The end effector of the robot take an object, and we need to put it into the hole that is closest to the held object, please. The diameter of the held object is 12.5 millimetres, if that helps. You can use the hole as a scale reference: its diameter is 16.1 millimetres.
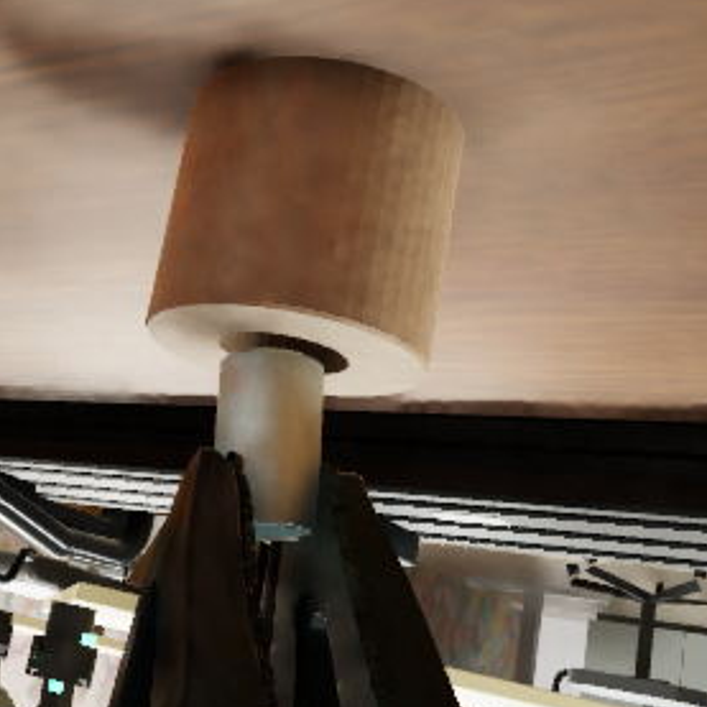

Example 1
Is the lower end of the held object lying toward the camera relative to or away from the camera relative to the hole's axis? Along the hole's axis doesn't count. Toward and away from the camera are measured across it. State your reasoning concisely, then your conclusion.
Leading end at [272, 363], hole at [283, 354]
Gap along the axis ≈ 2.0 mm
Pushed straight in, it lands at [275, 347]
Its miss has a component of 4.9 px toward the camera
Scale that way ≈ 2.3 px/mm
Offset = 4.9 / 2.3 = 2.1 mm
Final answer: toward

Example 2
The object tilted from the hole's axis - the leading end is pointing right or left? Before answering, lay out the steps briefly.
Leading end at [272, 363]
20 mm back along its center line: [262, 528]
If it were straight, that would be at [241, 526]
The difference has a component of 20.8 px right
At about 8.73 px/mm, that's 20.8 / 8.73 = 2.4 mm
Its tail end leans asin(2.4 / 20) = 7° that way, so its leading end points left
Final answer: left

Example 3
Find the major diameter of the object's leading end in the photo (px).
104 px

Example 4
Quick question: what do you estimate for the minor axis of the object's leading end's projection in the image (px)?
31 px

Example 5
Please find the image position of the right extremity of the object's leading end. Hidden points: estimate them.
[324, 366]

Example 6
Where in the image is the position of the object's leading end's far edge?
[269, 378]

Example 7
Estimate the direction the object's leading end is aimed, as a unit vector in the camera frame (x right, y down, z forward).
[0.10, -0.94, 0.32]

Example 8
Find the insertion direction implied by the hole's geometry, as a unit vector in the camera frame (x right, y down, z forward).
[0.21, -0.94, 0.27]

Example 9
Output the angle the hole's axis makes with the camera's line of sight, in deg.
74 degrees
